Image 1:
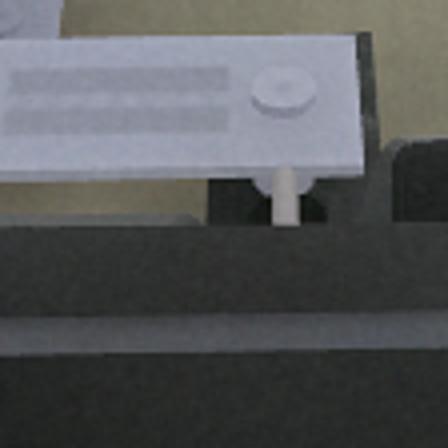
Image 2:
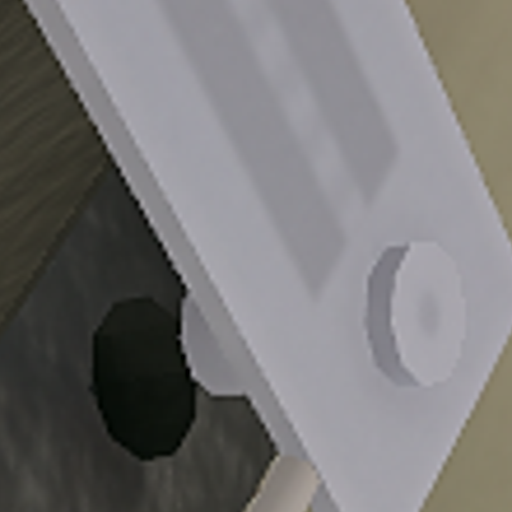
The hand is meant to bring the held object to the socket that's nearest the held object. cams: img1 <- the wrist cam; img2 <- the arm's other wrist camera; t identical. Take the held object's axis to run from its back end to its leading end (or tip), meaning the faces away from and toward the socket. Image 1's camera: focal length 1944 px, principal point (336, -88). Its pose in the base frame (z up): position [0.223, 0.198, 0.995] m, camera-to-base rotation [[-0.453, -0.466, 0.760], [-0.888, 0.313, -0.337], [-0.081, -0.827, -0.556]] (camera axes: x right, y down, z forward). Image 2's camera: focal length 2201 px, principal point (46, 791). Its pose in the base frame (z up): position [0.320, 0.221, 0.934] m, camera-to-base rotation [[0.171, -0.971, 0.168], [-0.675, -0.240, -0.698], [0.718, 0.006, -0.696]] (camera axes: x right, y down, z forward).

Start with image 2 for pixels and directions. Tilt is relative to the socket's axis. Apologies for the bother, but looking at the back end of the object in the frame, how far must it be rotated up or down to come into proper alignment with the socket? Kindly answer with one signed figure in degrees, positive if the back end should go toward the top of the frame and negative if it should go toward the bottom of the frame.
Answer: +4°

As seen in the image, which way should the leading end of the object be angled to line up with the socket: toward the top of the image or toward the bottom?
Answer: bottom

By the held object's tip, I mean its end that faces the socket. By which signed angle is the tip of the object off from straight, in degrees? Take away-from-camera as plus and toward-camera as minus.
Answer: -3°

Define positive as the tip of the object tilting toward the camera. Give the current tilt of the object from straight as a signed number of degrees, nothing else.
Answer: 3

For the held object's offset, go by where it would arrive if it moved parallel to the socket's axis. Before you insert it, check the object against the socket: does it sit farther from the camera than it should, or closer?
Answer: Farther

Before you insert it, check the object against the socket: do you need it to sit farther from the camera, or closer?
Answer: Closer

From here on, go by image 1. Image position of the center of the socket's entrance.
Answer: (287, 219)

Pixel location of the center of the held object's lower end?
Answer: (284, 178)

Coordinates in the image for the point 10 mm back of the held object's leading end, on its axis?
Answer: (283, 101)

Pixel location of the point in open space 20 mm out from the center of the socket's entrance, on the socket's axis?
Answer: (266, 65)

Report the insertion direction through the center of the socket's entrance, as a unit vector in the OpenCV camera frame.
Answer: [0.08, 0.83, 0.56]

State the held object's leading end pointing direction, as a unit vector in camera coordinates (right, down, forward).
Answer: [-0.01, 0.83, 0.56]

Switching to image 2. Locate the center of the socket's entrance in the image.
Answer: (145, 378)

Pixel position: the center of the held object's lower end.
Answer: (217, 332)

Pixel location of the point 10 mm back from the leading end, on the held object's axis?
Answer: (393, 316)

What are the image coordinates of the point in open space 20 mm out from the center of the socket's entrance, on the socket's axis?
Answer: (491, 321)

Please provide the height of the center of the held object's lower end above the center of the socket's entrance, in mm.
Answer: 3.1

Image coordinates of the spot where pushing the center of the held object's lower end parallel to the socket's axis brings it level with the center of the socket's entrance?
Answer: (169, 341)

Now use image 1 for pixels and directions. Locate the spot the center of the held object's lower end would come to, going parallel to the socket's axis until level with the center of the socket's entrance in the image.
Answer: (287, 201)
